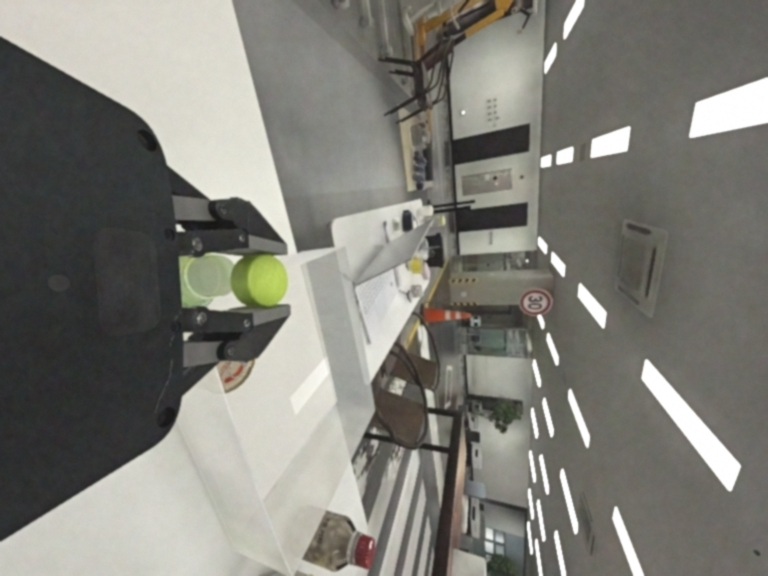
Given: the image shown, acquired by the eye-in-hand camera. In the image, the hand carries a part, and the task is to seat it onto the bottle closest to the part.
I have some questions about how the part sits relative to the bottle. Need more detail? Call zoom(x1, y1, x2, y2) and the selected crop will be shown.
zoom(150, 200, 290, 340)
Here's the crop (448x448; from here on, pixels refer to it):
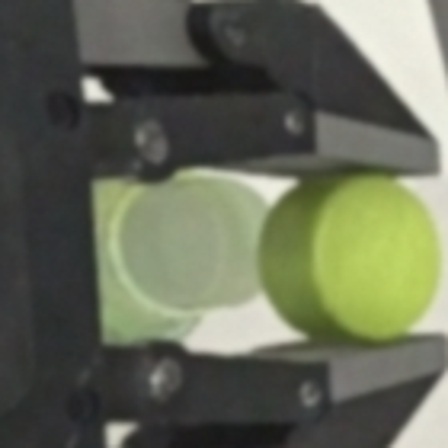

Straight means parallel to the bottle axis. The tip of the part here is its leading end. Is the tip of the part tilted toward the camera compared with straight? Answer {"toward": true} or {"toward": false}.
{"toward": false}

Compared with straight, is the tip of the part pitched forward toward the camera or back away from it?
The tip is pitched back away from the camera.

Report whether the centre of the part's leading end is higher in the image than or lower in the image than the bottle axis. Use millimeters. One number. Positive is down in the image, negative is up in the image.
4.3

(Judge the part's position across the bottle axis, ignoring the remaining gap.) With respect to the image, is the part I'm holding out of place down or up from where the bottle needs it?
down

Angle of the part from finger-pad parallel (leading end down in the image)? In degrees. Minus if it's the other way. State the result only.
0

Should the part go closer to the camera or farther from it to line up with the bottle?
Farther

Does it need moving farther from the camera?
Yes.
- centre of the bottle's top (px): [225, 242]
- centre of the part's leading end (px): [333, 259]
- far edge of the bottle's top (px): [282, 239]
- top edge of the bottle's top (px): [219, 175]
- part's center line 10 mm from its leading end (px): [374, 257]
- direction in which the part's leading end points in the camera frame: [-0.91, 0.02, 0.40]
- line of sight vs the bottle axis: 38°
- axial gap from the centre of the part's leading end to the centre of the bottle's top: 29.3 mm
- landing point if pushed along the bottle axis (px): [217, 264]
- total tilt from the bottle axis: 3°
